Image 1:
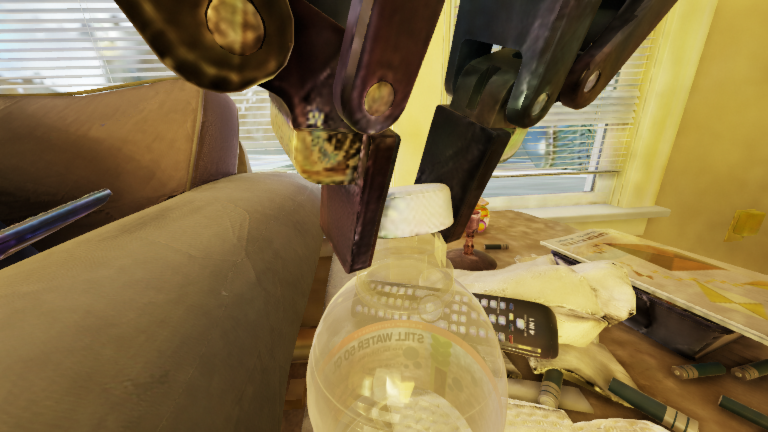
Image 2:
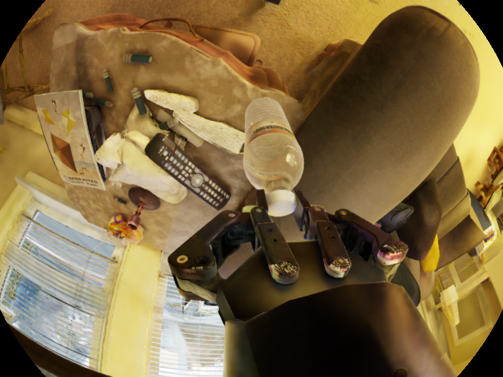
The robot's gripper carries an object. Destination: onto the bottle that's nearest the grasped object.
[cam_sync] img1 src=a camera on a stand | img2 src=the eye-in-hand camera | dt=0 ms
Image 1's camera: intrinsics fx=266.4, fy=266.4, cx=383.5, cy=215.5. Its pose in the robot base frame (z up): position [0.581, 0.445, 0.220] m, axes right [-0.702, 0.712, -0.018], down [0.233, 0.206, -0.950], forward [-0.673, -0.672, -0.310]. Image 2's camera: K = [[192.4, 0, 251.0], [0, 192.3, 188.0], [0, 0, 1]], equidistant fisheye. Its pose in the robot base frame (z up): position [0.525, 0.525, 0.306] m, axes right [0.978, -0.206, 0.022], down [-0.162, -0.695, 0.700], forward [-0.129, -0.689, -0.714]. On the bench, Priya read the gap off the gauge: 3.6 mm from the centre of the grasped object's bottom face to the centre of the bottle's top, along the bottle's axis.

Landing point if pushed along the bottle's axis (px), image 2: (278, 195)
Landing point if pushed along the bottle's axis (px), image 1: (402, 237)
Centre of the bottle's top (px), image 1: (405, 239)
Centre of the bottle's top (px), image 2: (279, 194)
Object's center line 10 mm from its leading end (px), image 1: (398, 192)
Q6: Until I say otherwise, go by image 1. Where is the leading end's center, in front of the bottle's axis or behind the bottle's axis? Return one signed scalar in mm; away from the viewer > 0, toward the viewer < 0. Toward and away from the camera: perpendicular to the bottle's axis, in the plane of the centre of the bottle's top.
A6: +1
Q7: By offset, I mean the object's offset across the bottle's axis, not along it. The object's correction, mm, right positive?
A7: 1 mm
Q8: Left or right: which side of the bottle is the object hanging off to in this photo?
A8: left
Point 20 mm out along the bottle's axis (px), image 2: (282, 212)
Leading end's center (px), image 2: (279, 198)
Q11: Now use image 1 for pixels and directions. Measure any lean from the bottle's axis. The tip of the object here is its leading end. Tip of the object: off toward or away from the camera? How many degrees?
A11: Toward, 9°
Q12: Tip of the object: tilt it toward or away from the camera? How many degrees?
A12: Away, 9°
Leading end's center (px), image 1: (402, 226)
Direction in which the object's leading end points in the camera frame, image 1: [0.12, 0.98, 0.16]
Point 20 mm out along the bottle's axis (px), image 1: (405, 170)
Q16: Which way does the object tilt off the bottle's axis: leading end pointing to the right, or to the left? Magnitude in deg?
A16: Right, 6 degrees
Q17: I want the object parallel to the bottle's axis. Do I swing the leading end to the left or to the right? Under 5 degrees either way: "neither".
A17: Left
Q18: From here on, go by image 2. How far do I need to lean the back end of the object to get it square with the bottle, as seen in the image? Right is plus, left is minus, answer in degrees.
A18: 2°
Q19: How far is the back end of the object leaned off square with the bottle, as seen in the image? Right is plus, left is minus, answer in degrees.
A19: -2°
